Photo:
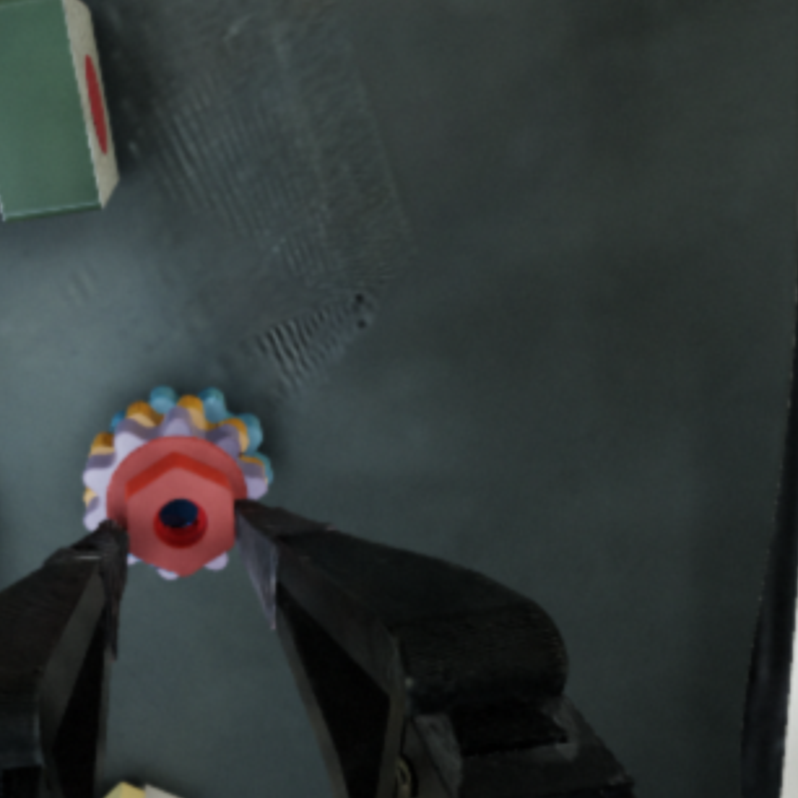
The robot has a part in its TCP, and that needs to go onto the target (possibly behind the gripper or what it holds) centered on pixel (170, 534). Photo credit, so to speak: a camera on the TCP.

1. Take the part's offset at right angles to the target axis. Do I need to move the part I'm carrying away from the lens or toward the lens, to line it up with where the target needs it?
I need to move it away from the lens.
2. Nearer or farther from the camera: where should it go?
farther
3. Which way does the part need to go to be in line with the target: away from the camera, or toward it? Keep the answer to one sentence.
It needs to go away from the camera.
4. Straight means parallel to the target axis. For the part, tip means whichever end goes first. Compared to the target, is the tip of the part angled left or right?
Left.
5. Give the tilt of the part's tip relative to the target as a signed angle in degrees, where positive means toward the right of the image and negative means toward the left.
-5°
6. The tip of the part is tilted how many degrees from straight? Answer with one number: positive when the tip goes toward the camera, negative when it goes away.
-11°
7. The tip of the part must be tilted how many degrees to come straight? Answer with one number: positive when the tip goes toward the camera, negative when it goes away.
+11°
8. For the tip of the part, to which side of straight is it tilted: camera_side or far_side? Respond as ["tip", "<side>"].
["tip", "far_side"]
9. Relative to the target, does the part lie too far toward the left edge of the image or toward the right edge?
It lies too far toward the right edge.
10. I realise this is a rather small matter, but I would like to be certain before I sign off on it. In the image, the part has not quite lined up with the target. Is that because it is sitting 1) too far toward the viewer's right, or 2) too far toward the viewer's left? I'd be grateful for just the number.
1
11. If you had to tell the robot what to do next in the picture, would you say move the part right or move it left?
I'd say move it left.
